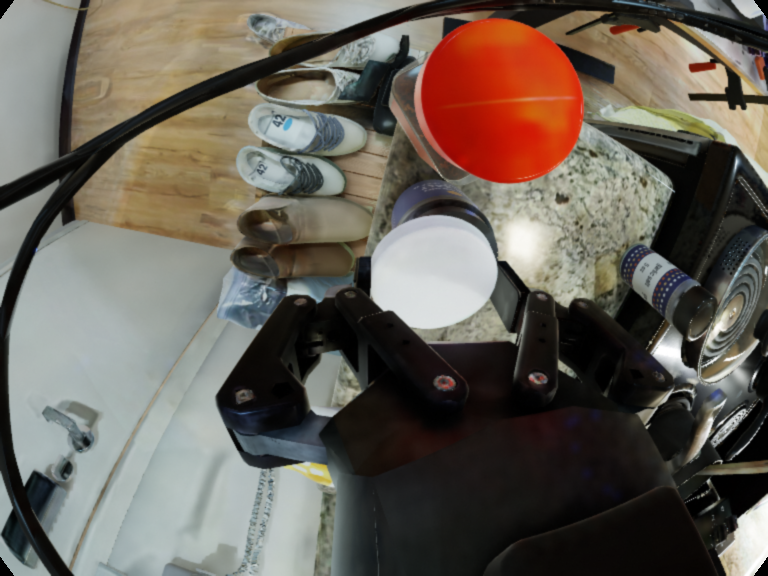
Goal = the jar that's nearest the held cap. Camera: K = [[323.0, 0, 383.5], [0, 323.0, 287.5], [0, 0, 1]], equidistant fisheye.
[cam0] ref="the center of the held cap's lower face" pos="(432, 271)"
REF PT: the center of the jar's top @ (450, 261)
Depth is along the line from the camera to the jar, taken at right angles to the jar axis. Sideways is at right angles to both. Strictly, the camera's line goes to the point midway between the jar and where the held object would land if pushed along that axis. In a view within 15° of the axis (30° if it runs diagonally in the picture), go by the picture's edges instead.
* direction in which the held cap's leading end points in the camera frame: [-0.01, -0.66, 0.75]
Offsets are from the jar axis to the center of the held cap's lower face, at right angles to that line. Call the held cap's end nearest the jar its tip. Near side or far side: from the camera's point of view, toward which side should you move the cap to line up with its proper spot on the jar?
Far side
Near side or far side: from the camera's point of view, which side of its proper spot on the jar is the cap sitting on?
Near side
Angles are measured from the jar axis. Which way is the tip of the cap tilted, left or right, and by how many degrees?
Right, 5 degrees
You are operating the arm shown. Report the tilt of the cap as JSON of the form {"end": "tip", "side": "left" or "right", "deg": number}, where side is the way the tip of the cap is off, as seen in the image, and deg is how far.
{"end": "tip", "side": "right", "deg": 5}
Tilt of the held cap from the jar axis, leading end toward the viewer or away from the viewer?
toward
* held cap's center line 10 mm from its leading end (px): (434, 283)
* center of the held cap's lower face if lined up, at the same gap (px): (455, 272)
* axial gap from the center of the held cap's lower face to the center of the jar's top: 14.4 mm
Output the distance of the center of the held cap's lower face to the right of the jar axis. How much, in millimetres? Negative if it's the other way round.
-11.2
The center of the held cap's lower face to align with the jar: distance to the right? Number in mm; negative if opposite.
11.2
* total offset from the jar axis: 12.8 mm
